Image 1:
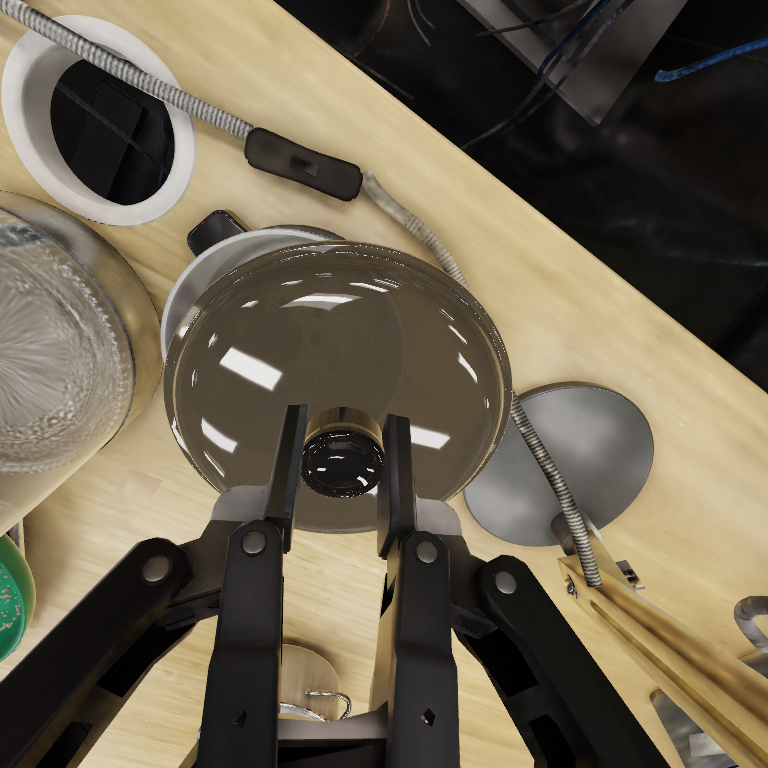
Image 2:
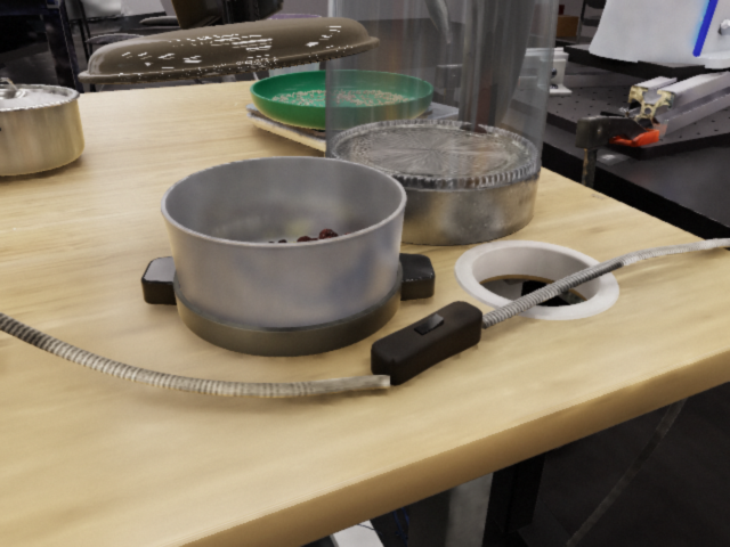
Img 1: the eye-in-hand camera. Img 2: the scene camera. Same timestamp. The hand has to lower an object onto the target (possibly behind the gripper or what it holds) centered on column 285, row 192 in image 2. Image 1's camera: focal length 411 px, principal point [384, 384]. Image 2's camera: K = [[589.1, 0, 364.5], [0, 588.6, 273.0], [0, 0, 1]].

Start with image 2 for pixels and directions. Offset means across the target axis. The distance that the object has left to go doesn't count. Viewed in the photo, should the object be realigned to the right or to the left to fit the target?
Right
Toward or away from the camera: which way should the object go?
Away from the camera
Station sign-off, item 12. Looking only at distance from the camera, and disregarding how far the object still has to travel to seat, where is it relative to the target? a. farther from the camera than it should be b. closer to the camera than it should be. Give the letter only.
b
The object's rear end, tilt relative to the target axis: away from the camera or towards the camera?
away
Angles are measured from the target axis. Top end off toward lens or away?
away
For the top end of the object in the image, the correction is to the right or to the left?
right
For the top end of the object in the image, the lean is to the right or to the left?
left
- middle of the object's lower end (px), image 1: [343, 413]
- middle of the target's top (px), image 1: [287, 358]
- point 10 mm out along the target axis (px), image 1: [284, 365]
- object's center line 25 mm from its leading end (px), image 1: [342, 459]
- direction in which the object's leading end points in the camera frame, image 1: [-0.07, -0.51, 0.86]
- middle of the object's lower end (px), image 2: [235, 62]
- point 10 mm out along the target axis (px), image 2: [284, 173]
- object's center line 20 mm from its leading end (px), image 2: [225, 9]
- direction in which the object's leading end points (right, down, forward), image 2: [0.10, 0.90, 0.42]
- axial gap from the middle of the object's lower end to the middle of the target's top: 68 mm
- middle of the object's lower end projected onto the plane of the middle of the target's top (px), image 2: [249, 213]
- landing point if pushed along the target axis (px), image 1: [347, 351]
